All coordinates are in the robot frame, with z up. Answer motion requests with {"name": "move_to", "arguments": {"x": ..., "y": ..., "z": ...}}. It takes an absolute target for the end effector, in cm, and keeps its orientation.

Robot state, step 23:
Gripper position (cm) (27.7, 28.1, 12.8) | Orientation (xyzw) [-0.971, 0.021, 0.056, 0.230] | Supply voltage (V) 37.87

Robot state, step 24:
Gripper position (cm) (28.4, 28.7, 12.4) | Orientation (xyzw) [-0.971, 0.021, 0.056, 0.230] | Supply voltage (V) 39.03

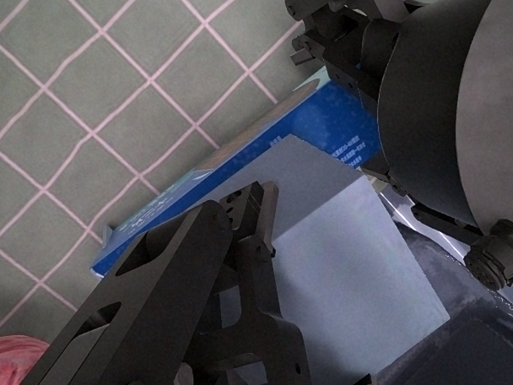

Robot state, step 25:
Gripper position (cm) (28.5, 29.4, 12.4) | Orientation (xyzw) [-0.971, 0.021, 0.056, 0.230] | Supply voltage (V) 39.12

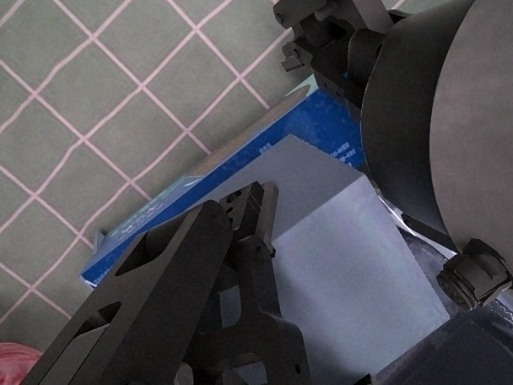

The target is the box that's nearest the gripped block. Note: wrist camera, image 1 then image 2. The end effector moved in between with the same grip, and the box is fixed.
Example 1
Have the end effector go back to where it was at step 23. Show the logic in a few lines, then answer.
Now at (28.5, 29.4, 12.4)
Move by (-0.8, -1.3, 0.4)
x: 28.5 - 0.8 = 27.7
y: 29.4 - 1.3 = 28.1
z: 12.4 + 0.4 = 12.8
Final answer: {"name": "move_to", "arguments": {"x": 27.7, "y": 28.1, "z": 12.8}}

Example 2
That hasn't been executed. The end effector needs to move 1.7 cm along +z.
{"name": "move_to", "arguments": {"x": 28.5, "y": 29.4, "z": 14.1}}
